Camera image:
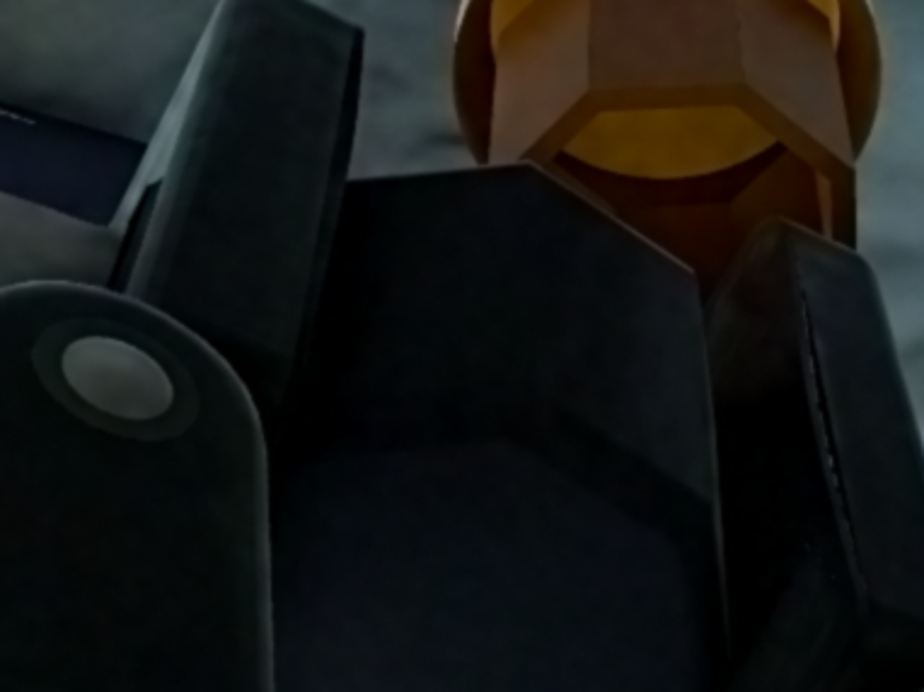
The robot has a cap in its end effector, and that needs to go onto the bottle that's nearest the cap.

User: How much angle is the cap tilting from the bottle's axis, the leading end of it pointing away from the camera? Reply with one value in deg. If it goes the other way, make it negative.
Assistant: 1
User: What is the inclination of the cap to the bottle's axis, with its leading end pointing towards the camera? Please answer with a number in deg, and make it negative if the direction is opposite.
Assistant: -1
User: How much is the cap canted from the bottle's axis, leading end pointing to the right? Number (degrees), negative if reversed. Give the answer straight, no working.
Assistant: 0
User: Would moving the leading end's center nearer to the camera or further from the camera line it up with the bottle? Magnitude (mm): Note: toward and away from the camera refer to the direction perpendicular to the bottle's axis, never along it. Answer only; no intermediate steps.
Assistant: further, 0.3 mm
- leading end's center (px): (462,367)
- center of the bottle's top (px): (674,245)
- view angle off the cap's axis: 35°
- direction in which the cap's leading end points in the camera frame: [-0.04, -0.46, 0.89]
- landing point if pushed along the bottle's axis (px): (473,237)
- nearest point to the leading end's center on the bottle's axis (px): (680,374)
